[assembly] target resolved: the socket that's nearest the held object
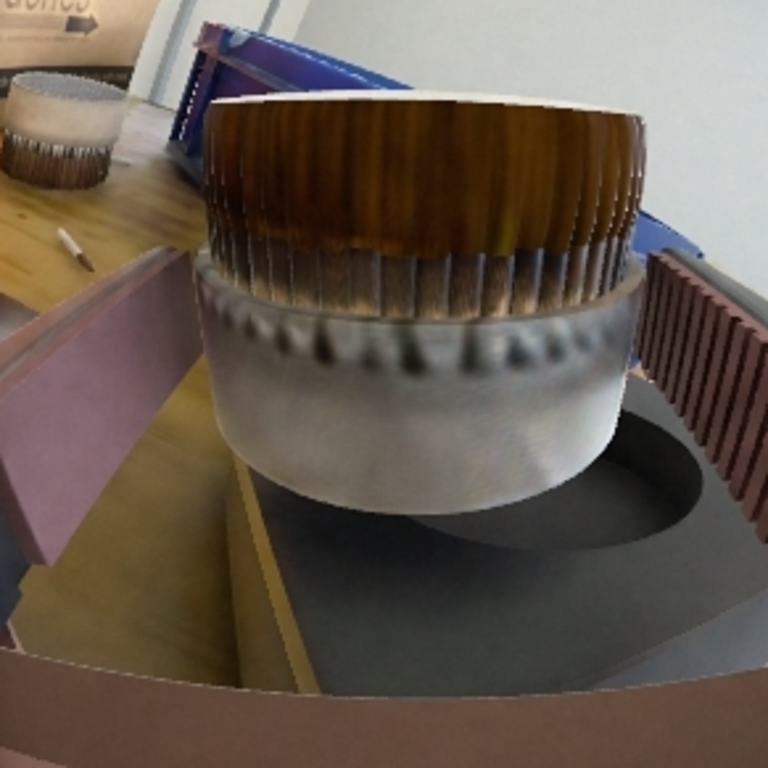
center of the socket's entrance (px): (528, 447)
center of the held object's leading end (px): (416, 382)
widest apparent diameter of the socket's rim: 354 px
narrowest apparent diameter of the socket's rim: 159 px
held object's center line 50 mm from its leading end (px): (423, 130)
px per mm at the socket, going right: 4.2
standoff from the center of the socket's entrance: 20 mm
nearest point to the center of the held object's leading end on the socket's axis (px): (537, 368)
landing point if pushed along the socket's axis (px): (413, 468)
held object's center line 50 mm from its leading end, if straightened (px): (424, 130)

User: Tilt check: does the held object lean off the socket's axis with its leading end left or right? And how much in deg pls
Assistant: left, 1 deg

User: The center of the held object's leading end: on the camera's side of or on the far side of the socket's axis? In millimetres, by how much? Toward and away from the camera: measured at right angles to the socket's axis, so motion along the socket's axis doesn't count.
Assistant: camera's side, 15 mm

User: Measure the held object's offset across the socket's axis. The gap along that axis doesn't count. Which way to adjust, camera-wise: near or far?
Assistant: Far.

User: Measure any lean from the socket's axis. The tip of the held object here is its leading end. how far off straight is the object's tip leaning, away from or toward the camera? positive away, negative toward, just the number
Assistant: +10°

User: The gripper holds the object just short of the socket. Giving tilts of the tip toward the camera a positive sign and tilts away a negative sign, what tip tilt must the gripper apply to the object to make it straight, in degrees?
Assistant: +10°

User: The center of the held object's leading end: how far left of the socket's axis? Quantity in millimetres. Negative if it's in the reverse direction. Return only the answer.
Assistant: +26

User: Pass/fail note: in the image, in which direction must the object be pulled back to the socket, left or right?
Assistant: Right
